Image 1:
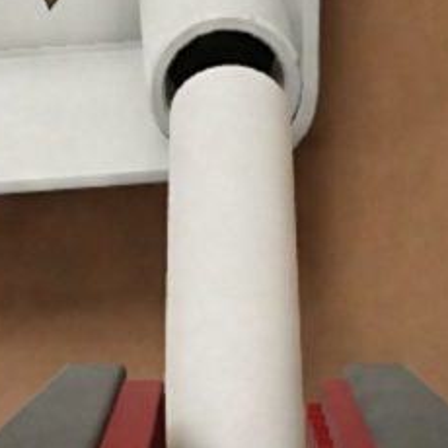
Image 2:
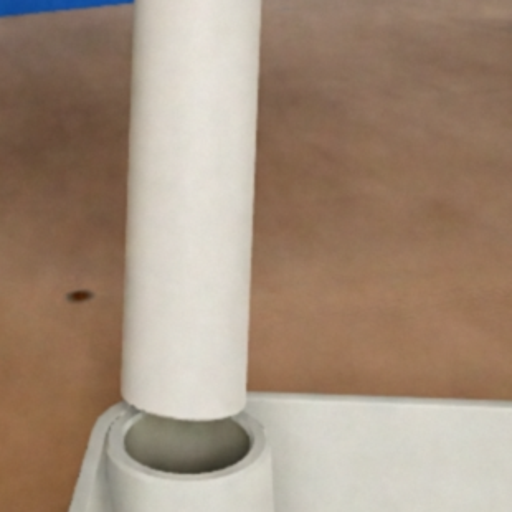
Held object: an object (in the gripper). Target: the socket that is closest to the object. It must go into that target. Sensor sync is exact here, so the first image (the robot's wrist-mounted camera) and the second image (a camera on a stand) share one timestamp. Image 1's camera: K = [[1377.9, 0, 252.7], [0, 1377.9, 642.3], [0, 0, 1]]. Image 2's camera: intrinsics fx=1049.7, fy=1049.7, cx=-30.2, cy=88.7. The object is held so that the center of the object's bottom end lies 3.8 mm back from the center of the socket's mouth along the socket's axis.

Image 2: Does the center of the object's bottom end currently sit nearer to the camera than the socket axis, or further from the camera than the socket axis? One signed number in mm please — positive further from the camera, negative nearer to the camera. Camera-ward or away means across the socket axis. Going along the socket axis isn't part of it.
0.5

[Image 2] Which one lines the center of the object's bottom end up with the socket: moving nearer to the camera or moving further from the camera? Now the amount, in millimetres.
0.5 mm nearer

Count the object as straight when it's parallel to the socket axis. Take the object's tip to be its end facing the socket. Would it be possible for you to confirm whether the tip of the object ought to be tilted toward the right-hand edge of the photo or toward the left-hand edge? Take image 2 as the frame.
It ought to be tilted toward the right-hand edge.

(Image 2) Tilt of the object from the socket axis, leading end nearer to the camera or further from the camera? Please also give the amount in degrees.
11 degrees nearer

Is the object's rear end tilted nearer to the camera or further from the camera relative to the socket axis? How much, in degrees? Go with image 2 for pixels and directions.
11 degrees further
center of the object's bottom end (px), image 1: [230, 114]
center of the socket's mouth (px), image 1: [225, 91]
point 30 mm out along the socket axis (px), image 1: [253, 260]
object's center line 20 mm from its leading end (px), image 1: [232, 260]
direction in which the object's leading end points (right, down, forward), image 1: [-0.02, -0.87, 0.49]
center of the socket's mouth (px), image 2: [186, 437]
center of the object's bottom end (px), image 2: [182, 399]
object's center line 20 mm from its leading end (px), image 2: [189, 200]
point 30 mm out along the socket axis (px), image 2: [166, 148]
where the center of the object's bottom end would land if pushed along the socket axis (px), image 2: [184, 434]
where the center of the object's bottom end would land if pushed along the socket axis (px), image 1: [227, 95]
